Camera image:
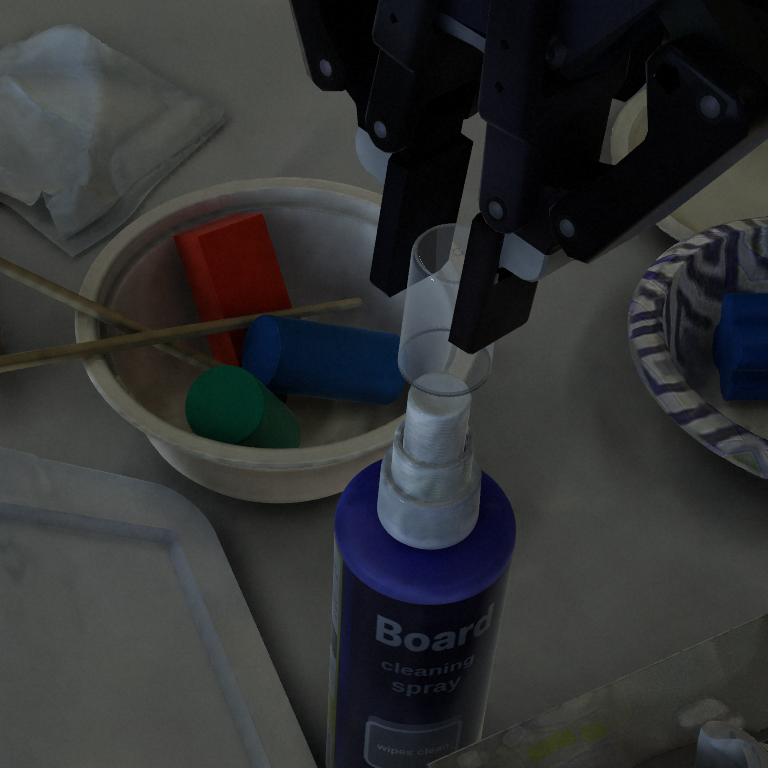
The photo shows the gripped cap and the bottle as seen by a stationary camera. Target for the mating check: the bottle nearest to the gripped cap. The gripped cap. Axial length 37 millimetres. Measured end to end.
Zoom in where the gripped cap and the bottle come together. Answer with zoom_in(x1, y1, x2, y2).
zoom_in(330, 230, 610, 510)
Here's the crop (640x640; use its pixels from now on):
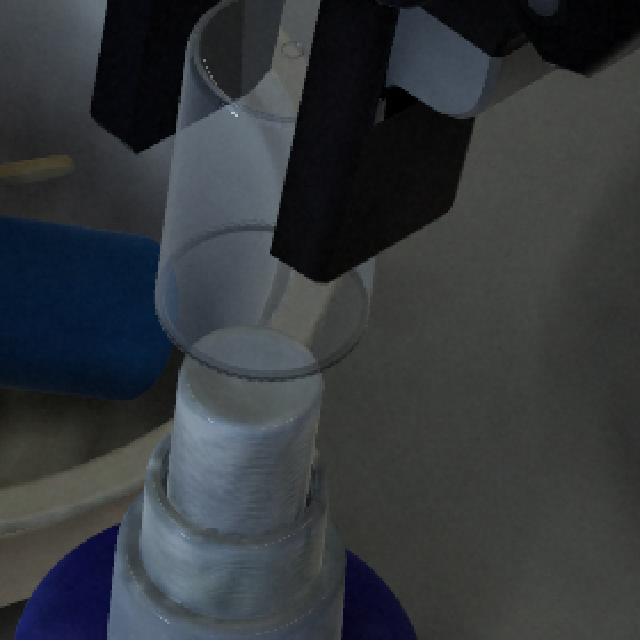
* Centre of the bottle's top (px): (251, 374)
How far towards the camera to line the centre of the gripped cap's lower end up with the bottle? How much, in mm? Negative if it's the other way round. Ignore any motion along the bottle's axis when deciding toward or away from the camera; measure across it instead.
-3.1
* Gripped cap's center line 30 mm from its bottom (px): (286, 99)
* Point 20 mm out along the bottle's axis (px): (265, 247)
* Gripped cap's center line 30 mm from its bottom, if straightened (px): (284, 98)
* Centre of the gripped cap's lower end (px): (262, 302)
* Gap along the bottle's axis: 14.8 mm
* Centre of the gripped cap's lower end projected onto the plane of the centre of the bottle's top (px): (251, 395)
